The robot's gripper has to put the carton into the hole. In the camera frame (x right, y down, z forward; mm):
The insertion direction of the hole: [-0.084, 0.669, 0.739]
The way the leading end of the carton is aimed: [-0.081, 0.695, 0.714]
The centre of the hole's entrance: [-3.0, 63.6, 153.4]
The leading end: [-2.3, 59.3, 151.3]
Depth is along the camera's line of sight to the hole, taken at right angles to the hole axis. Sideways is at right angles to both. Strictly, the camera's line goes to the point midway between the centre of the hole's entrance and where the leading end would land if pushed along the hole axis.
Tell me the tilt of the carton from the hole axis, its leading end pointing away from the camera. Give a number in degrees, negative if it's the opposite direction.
-2

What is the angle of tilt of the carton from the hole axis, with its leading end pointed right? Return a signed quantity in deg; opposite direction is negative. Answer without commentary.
+1

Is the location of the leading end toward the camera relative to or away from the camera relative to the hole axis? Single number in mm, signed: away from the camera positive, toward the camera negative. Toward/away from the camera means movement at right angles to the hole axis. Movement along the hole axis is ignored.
+2
